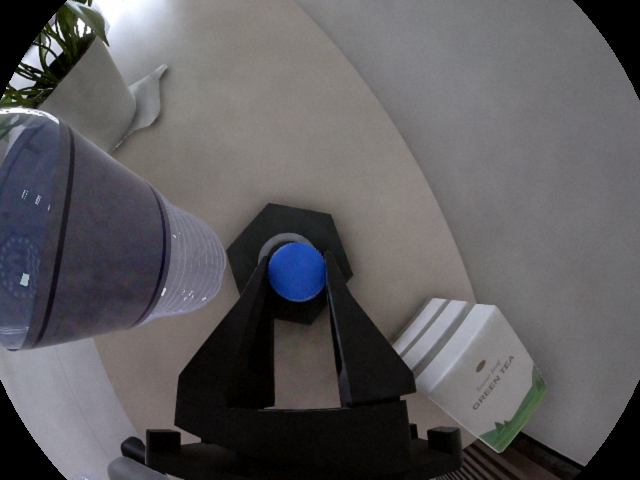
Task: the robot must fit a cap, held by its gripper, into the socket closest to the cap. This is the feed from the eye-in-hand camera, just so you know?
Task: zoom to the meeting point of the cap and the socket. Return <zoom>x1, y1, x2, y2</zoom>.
<zoom>240, 210, 350, 320</zoom>
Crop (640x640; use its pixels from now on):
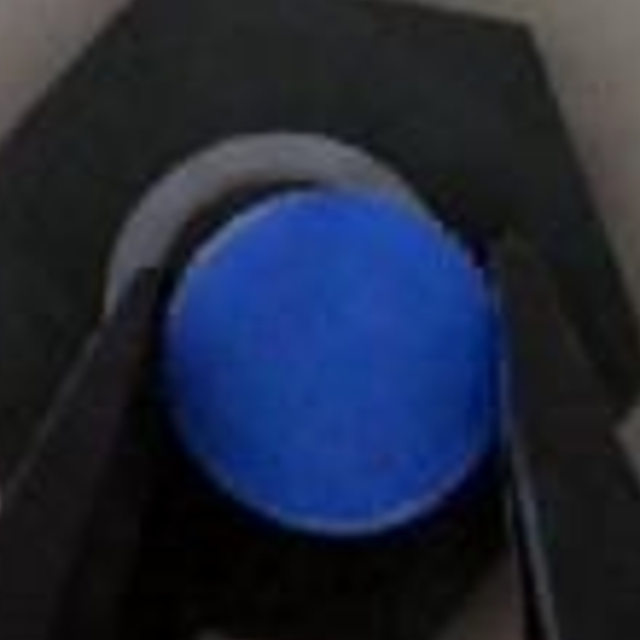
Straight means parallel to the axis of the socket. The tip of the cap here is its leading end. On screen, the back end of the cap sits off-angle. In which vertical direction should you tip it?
Down
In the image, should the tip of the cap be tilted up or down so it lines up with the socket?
up
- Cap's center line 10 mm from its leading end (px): (331, 354)
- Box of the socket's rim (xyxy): [137, 166, 423, 452]
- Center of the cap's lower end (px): (342, 372)
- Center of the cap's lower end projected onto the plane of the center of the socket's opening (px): (347, 376)
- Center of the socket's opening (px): (279, 308)
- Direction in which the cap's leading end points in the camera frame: [0.01, 0.29, 0.96]
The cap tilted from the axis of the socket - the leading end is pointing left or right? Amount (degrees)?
Right, 3.9 degrees
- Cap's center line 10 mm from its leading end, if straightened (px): (339, 369)
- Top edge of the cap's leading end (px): (345, 216)
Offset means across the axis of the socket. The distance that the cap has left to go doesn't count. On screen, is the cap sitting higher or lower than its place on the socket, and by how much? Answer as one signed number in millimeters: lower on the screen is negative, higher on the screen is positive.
-7.1 mm
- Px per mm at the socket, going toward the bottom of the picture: 9.5
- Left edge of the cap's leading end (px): (184, 371)
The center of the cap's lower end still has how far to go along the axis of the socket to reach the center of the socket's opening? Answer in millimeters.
Unclear when looking along the axis: probably 11 to 27 mm. A side view would help.
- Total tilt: 8.2 degrees
